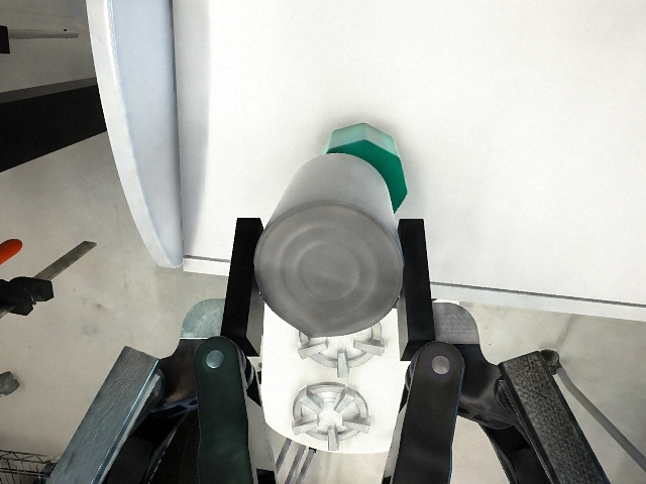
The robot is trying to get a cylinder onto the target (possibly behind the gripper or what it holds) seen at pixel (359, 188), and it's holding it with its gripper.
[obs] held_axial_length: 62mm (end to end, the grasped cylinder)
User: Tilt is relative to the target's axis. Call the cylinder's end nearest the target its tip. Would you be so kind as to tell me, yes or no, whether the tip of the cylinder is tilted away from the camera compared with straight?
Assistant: Yes

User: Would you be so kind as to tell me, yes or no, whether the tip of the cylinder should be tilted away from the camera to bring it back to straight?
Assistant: No

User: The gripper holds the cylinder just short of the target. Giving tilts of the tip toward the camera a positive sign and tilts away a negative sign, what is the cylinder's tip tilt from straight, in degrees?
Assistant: -1.6°

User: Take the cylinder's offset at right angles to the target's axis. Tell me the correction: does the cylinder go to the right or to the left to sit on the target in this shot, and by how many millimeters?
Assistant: To the right, 8.8 millimeters

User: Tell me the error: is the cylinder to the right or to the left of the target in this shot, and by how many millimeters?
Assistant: To the left, 8.8 millimeters

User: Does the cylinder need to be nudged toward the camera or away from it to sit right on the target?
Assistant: Toward it

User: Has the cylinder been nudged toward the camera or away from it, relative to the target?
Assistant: Away from it

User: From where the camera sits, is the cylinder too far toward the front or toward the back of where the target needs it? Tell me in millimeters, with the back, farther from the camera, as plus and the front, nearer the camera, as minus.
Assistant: +4.5 mm
